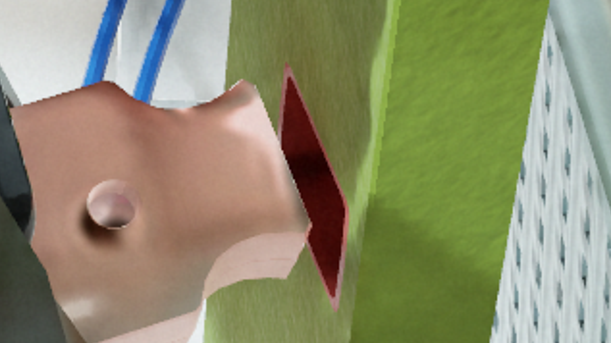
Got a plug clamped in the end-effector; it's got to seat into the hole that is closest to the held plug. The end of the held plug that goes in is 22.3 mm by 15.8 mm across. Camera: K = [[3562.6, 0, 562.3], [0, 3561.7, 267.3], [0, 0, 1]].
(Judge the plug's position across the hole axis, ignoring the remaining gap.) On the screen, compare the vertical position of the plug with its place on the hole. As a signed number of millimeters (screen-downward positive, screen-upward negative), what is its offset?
-2.0 mm

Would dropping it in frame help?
Yes

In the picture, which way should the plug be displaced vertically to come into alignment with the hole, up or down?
Down

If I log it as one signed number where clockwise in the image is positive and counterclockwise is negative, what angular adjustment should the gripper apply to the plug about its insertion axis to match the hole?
-20°

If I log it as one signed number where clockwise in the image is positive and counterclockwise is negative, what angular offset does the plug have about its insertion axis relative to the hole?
20°

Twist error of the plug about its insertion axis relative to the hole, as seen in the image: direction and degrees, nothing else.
clockwise 20°

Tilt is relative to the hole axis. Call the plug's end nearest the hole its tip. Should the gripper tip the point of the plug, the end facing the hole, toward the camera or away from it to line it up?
Toward the camera

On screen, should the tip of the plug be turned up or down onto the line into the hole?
down

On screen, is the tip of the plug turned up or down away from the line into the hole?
up

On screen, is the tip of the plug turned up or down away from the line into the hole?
up

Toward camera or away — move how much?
1.7 mm toward the camera.
